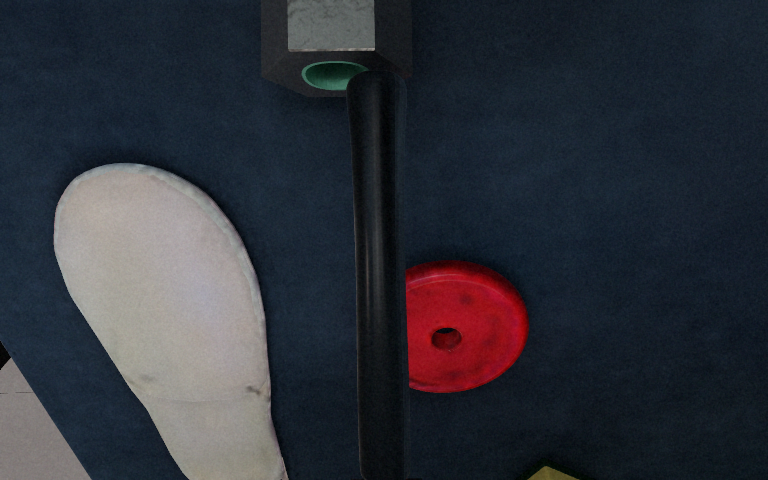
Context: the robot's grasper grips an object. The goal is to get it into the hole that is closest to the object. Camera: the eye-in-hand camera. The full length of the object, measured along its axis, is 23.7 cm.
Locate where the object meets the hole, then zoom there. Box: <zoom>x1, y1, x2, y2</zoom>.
<zoom>160, 30, 500, 370</zoom>
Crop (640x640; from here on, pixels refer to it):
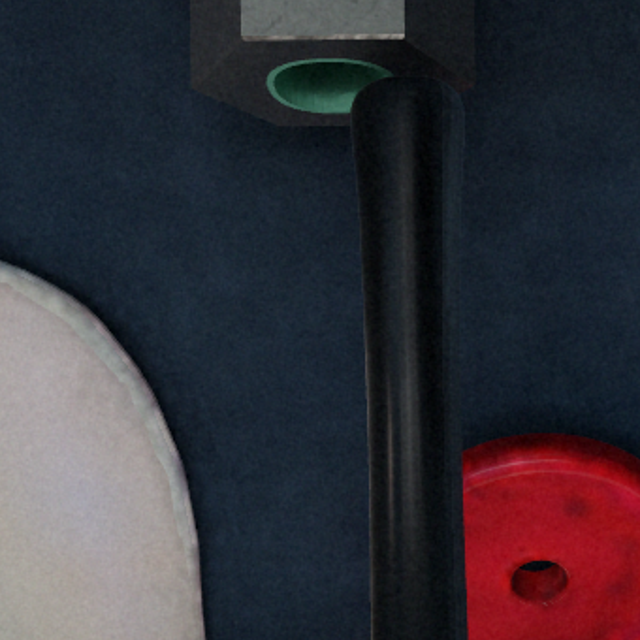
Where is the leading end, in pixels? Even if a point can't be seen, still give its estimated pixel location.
(407, 92)
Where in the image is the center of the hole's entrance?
(333, 88)
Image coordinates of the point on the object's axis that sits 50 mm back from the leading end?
(413, 374)
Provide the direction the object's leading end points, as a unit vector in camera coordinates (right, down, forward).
[-0.02, -1.00, 0.00]
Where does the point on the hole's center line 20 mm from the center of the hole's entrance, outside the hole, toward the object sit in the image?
(335, 194)
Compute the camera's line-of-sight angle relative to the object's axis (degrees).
72°
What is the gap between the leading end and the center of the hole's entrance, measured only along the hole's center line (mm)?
4 mm
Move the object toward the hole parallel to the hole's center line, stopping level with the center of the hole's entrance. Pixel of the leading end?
(406, 68)
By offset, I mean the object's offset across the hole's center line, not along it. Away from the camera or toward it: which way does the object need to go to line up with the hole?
away
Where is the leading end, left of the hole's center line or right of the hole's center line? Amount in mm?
Right, 13 mm
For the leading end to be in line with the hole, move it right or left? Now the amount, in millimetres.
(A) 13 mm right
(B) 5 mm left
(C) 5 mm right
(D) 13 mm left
D
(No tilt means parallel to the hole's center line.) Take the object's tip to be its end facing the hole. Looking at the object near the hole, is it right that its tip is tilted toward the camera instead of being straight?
Yes
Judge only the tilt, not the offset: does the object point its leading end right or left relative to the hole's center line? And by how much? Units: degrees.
0°
